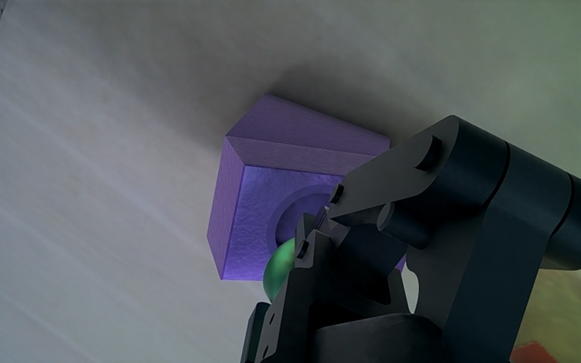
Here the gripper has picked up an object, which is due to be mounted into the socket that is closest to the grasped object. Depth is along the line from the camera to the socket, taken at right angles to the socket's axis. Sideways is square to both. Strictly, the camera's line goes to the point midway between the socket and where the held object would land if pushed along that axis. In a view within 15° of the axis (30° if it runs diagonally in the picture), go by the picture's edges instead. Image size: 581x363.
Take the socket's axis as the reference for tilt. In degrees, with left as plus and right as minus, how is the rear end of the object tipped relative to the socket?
-3°
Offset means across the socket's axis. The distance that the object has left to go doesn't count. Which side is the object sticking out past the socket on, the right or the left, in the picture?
left
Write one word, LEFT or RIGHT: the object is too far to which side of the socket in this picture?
LEFT
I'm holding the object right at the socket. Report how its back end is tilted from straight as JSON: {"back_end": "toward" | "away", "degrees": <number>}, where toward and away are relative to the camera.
{"back_end": "away", "degrees": 4}
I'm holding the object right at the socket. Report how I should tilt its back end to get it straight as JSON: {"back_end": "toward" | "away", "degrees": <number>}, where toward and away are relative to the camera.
{"back_end": "toward", "degrees": 4}
